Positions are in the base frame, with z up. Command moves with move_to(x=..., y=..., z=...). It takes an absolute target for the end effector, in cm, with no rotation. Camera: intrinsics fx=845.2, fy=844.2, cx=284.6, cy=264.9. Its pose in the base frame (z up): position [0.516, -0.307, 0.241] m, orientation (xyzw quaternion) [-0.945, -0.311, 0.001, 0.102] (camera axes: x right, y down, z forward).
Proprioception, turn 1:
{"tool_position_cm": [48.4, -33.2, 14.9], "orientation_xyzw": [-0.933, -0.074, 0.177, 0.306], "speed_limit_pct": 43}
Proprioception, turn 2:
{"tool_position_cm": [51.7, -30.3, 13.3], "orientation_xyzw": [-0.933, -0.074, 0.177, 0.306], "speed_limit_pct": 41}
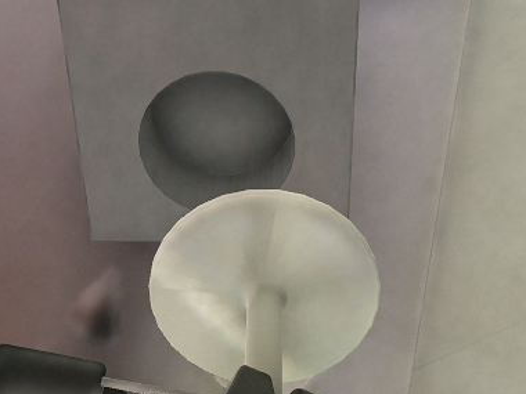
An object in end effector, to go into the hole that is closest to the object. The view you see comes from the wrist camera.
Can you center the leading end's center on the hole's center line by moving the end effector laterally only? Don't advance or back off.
move_to(x=51.1, y=-31.4, z=12.7)
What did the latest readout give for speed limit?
41%
